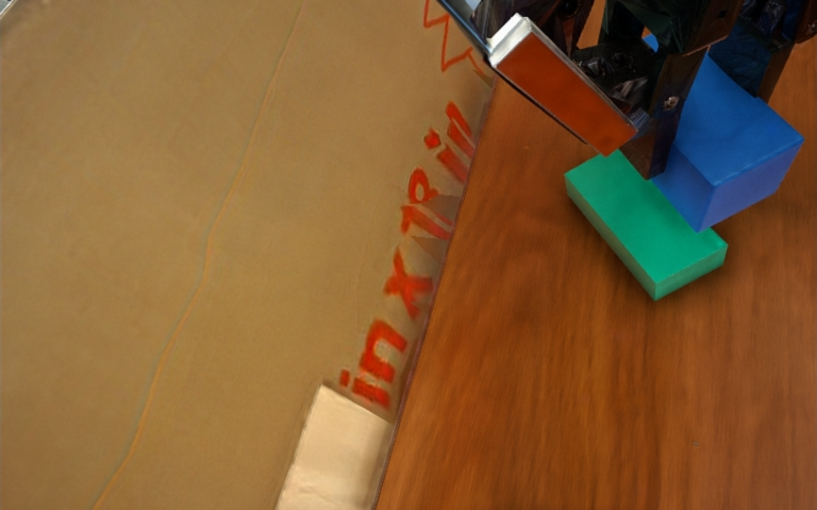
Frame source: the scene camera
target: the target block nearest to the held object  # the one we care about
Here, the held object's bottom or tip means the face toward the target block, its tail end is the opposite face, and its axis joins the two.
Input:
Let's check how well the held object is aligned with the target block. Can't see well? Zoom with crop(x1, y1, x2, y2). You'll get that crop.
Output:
crop(437, 20, 817, 400)
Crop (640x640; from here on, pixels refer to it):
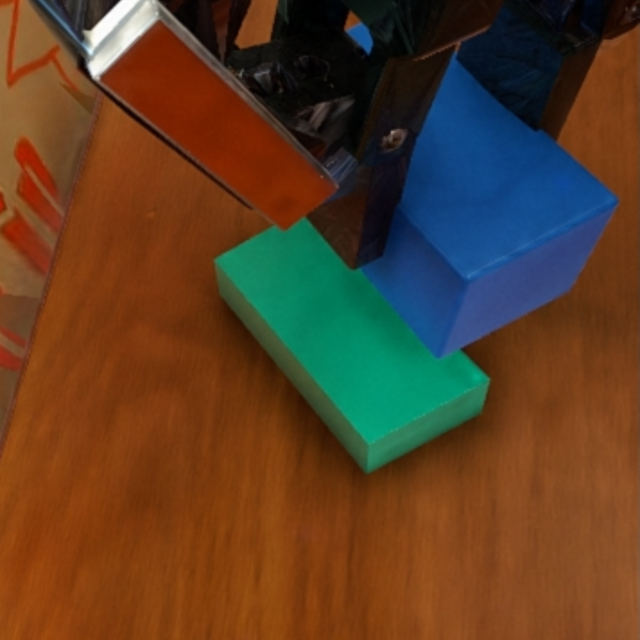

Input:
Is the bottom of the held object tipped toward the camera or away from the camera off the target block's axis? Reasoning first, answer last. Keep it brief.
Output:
Bottom at (407, 222)
20 mm back along its center line: (423, 161)
If it were straight, that would be at (415, 155)
The difference has a component of 5.8 px toward the camera
At about 3.94 px/mm, that's 5.8 / 3.94 = 1.5 mm
Its tail end leans asin(1.5 / 20) = 4° that way, so its bottom points away from the camera
Answer: away

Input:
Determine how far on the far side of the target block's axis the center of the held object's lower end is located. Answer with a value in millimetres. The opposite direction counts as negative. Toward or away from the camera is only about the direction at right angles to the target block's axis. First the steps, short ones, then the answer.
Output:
Bottom at (407, 222), target block at (339, 313)
Gap along the axis ≈ 17.8 mm
Pushed straight on, it lands at (401, 273)
Its miss has a component of 41.3 px away from the camera
Scale that way ≈ 3.64 px/mm
Offset = 41.3 / 3.64 = 11.3 mm
Answer: 11.3

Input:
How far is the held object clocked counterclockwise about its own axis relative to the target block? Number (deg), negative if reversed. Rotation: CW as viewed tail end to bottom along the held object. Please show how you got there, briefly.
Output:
Across its bottom, its midline runs from (324, 132) to (504, 327)
Matched to the target block, that would run from (323, 133) to (506, 326)
So it's rolled about 1° clockwise
Answer: -1

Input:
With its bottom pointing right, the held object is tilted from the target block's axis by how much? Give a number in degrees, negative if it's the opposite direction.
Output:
-4
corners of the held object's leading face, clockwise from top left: (267, 163), (382, 101), (572, 292), (436, 362)
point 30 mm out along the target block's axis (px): (342, 228)
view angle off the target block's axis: 34°
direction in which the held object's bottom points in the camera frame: [0.27, 0.42, 0.86]
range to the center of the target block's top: 23.0 cm
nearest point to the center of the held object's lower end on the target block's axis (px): (341, 265)
